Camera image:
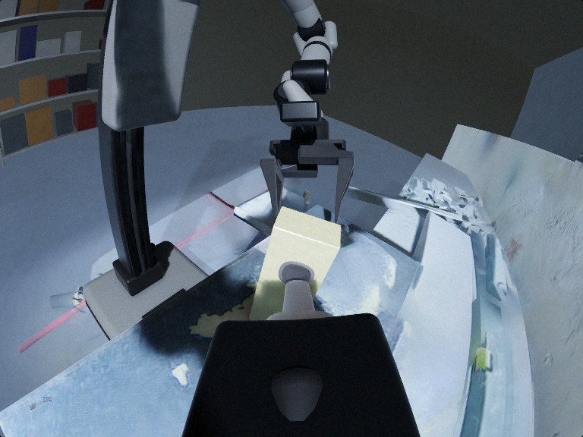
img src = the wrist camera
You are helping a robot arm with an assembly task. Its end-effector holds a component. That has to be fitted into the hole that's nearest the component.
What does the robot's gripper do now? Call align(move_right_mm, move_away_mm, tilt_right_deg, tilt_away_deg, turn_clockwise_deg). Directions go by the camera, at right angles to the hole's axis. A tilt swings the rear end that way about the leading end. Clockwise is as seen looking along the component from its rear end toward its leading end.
align(-2.2, -2.3, -14, -12, 0)
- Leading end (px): (297, 285)
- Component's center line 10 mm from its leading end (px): (297, 298)
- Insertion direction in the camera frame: [0.17, -0.52, 0.84]
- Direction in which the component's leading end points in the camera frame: [-0.04, -0.71, 0.71]
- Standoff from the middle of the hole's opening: 7.8 mm
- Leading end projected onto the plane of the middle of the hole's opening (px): (298, 278)
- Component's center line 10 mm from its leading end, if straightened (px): (294, 296)
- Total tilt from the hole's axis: 18°
